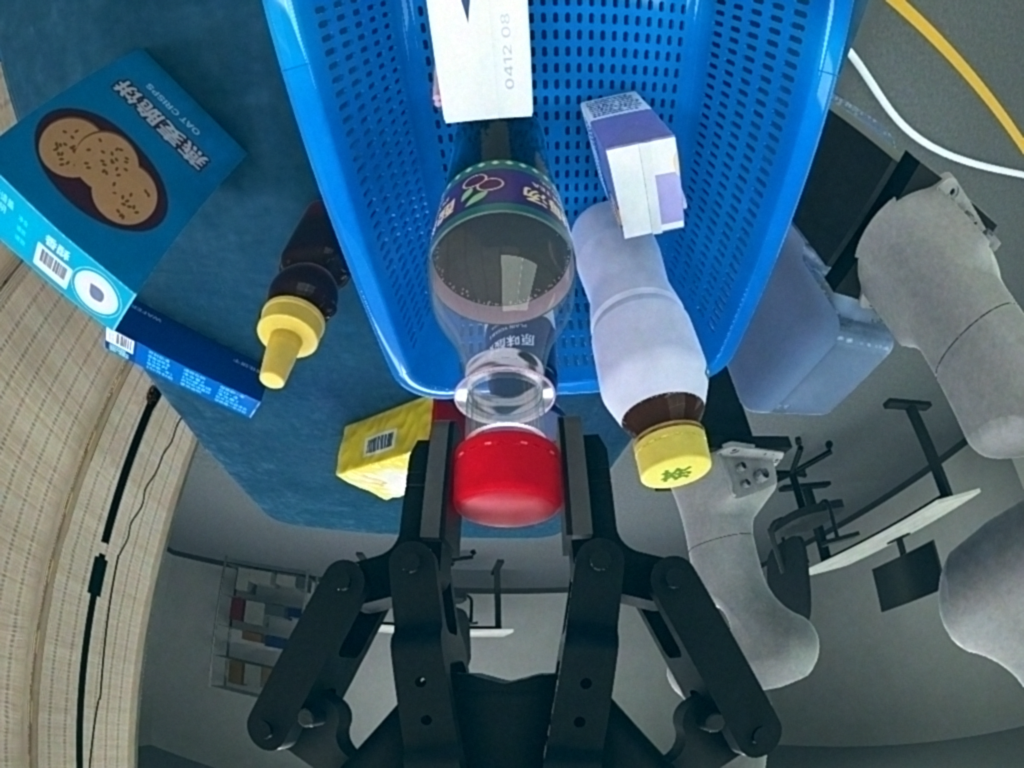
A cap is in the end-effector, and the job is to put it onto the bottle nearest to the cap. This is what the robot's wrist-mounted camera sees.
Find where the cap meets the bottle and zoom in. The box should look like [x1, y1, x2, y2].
[420, 380, 580, 540]
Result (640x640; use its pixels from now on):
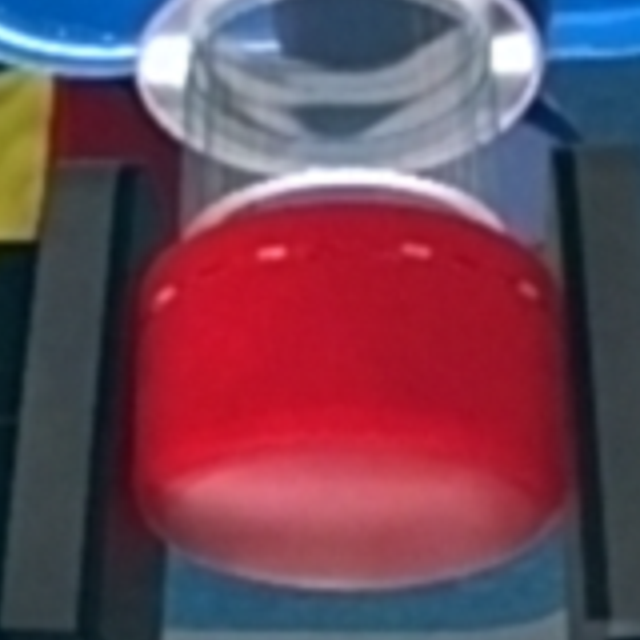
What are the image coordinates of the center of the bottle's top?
(344, 255)
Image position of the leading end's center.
(349, 309)
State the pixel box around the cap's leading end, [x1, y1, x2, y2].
[141, 197, 558, 399]
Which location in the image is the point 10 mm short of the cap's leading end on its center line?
(350, 433)
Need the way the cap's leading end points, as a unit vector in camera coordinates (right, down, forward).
[-0.01, -0.79, 0.62]
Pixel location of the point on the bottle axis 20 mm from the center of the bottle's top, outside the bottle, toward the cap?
(350, 501)
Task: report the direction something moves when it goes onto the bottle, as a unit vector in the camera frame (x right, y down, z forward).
[-0.03, -0.81, 0.59]
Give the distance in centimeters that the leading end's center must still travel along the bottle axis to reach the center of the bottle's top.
0.61 cm
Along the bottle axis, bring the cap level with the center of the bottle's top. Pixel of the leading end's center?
(348, 235)
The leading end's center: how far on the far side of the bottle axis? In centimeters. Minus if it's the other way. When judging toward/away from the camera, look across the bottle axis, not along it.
-0.30
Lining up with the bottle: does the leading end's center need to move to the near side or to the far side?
far side
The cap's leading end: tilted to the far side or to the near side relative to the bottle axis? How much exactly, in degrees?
far side, 2°
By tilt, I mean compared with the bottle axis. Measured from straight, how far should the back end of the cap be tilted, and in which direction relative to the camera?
2°, away from the camera
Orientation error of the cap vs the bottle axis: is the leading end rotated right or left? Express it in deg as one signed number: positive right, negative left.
+1
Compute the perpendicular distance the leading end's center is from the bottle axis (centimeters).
0.31 cm
